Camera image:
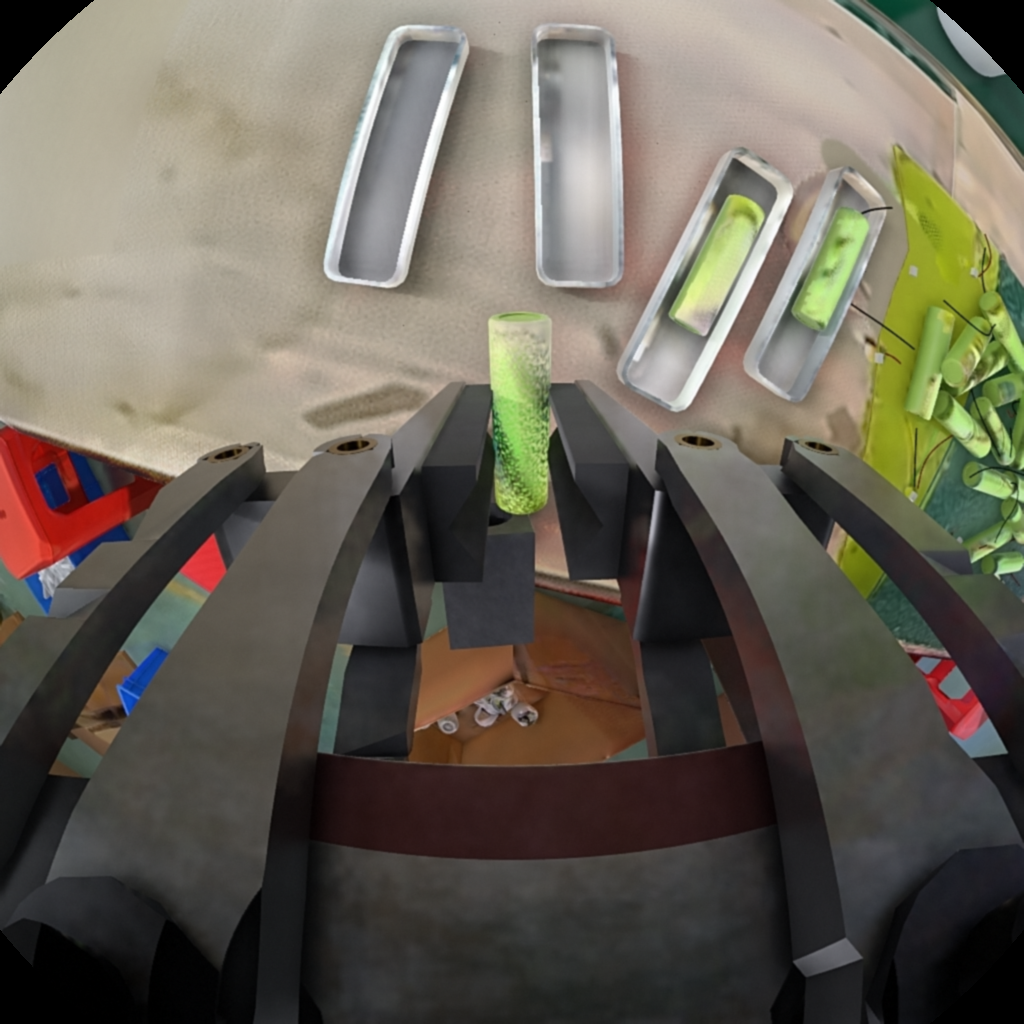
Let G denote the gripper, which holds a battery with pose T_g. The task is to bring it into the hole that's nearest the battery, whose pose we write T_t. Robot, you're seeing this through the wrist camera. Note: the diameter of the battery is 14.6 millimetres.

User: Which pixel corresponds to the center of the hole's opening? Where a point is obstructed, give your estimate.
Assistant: (485, 514)
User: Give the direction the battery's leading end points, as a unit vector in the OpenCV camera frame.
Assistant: [0.02, 0.81, 0.58]
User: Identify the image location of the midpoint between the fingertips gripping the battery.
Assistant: (520, 420)
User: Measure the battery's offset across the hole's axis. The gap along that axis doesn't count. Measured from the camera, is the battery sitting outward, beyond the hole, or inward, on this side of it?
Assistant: Inward
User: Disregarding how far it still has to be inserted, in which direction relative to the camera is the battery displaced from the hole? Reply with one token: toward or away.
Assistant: toward
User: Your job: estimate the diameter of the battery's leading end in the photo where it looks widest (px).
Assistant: 52
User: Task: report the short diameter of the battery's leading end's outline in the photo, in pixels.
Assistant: 29
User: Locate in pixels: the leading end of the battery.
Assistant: (521, 500)
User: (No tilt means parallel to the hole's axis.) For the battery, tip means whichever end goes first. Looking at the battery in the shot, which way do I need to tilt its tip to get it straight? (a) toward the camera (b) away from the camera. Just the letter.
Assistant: a
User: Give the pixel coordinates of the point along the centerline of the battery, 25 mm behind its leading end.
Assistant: (520, 420)
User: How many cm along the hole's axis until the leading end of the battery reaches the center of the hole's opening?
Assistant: 0.67 cm
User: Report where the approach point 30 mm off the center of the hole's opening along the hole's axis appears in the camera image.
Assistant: (481, 417)
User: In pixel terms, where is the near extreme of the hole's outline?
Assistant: (484, 527)
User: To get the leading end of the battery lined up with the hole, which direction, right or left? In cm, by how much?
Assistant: 1.09 cm left
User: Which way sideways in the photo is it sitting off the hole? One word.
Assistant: right
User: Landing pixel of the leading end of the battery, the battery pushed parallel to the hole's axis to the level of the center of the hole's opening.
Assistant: (521, 521)
